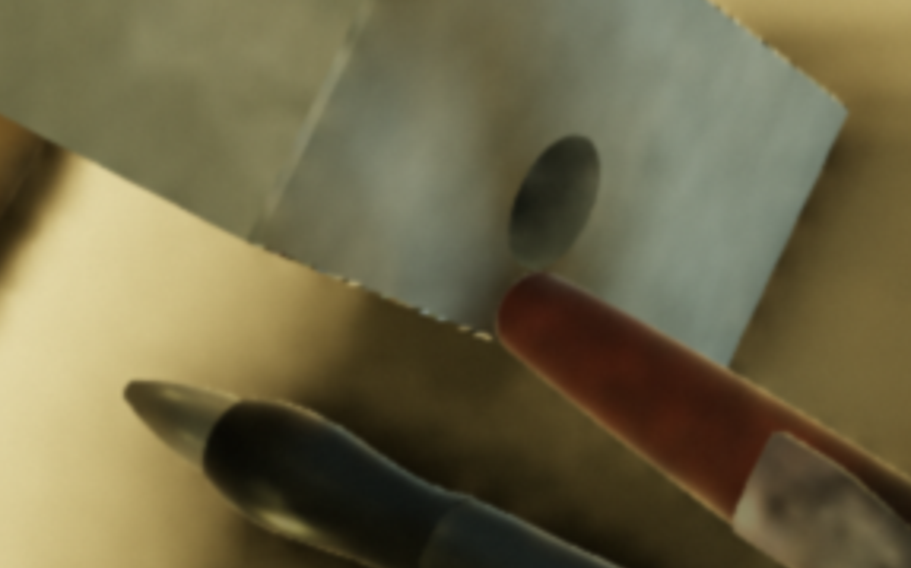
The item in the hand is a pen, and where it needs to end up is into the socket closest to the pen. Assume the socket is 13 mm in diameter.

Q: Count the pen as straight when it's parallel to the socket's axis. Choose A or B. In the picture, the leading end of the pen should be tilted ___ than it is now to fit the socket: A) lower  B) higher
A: A
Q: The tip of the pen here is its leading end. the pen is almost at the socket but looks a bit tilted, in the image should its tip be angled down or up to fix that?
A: its tip should be angled down.
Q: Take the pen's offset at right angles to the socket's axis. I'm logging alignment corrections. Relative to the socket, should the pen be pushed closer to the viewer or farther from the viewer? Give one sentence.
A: It should be pushed farther from the viewer.
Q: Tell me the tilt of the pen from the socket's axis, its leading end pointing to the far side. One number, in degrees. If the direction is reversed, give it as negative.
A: 13
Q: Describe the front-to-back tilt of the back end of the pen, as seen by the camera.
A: Leaning toward the camera
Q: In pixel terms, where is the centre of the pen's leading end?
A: [527, 308]
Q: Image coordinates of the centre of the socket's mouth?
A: [555, 202]
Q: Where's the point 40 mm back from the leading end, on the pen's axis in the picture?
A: [845, 519]
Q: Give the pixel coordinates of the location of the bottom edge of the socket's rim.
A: [524, 267]
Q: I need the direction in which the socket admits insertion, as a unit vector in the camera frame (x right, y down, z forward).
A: [-0.78, -0.35, 0.52]
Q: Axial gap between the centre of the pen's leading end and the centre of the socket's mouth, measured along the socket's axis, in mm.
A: 3.9 mm
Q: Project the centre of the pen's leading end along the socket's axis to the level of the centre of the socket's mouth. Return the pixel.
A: [493, 292]
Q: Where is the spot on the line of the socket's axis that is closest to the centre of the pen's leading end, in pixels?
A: [589, 218]
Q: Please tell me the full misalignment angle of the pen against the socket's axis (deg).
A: 14°
